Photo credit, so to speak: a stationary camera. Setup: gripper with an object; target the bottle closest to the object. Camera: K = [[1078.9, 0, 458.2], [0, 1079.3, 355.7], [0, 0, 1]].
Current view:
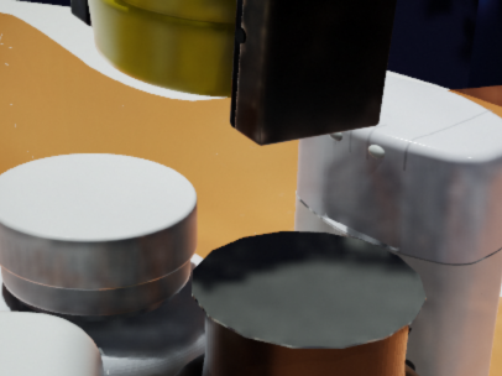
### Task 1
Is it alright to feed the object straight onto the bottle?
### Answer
No. Swing the object's top 5° away from the camera, pivoting on its lower end. Move the object 13 mm right and 14 mm towards the camera. Then slide it straight on.
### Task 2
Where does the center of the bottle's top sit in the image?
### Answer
(309, 283)
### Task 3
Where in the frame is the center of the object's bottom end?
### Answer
(232, 40)
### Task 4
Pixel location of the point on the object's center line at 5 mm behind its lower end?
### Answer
(232, 7)
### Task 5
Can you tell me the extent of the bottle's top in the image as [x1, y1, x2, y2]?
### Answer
[191, 230, 425, 346]
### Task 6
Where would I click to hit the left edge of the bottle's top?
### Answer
(189, 278)
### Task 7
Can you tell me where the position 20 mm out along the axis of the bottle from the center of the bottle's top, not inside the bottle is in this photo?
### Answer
(316, 166)
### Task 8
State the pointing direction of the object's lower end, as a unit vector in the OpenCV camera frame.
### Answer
[-0.11, 0.78, 0.61]
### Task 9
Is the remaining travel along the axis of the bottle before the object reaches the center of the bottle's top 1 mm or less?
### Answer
no
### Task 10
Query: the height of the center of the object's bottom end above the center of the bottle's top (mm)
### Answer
33 mm
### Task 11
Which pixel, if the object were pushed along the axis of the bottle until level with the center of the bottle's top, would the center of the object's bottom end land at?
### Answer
(231, 237)
